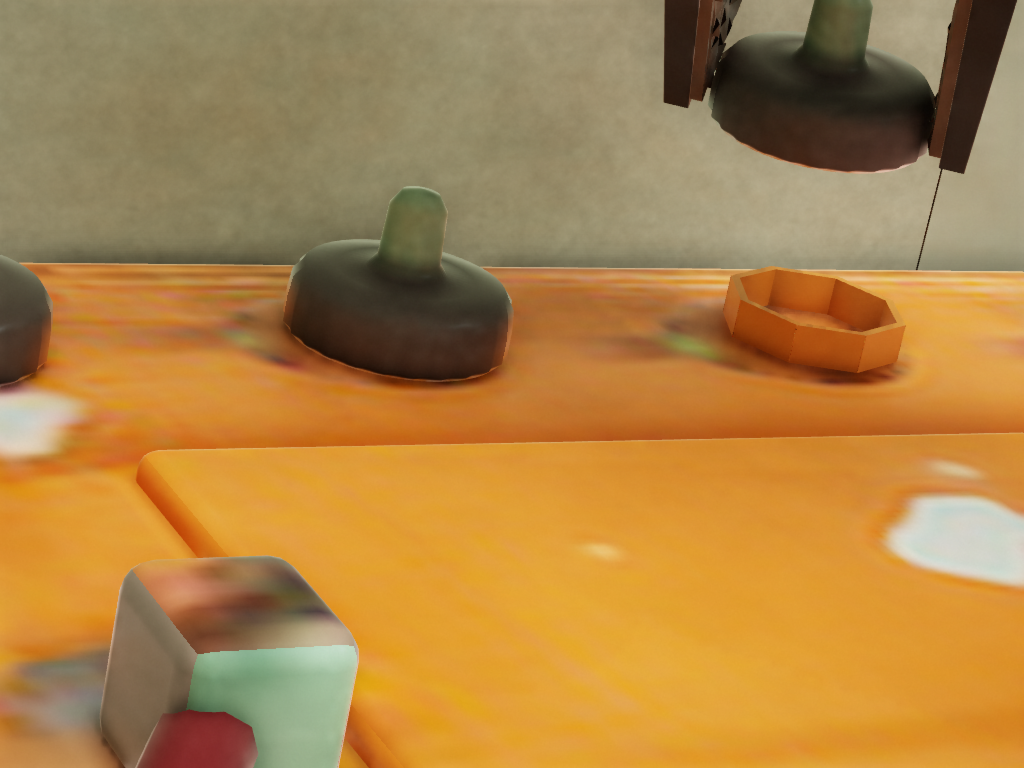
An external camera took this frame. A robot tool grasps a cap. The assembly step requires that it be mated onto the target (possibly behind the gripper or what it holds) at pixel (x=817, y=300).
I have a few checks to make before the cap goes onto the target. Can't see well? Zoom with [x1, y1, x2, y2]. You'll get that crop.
[444, 0, 1024, 580]
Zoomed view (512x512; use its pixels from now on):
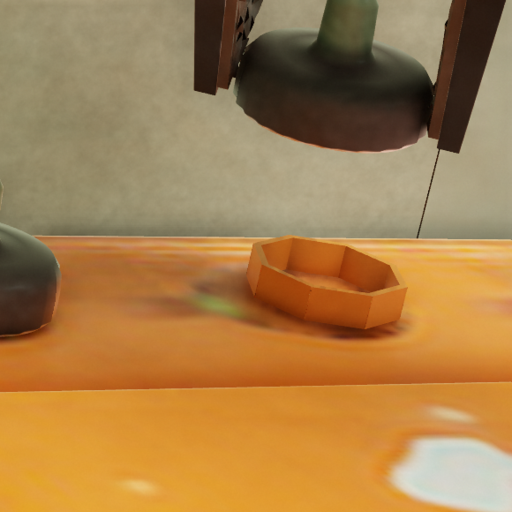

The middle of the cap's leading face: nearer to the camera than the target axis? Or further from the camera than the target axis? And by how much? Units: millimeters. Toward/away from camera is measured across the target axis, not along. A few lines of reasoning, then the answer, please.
Leading end at [329, 114], target at [330, 264]
Gap along the axis ≈ 32.4 mm
Pushed straight on, it lands at [290, 279]
Its miss has a component of 23.0 px nearer to the camera
Scale that way ≈ 1.69 px/mm
Offset = 23.0 / 1.69 = 13.6 mm
Answer: nearer, 13.6 mm

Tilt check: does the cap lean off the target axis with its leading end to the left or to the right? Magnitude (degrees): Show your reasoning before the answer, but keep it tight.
Leading end at [329, 114]
20 mm back along its center line: [351, 11]
If it were straight, that would be at [354, 8]
The difference has a component of 2.1 px to the left
At about 5.61 px/mm, that's 2.1 / 5.61 = 0.4 mm
Its tail end leans asin(0.4 / 20) = 1° that way, so its leading end points to the right
Answer: right, 1°

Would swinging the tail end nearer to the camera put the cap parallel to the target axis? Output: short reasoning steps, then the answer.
If it were straight, the cap would be seen about 75° from end-on
It's seen about 69° from end-on
Its tail end leans 75 - 69 = 6° nearer to the camera, so its leading end points further from the camera
Answer: no
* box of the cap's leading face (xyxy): [231, 75, 426, 155]
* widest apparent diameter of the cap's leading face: 198 px
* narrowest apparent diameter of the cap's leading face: 71 px
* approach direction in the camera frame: [-0.19, 0.92, 0.36]
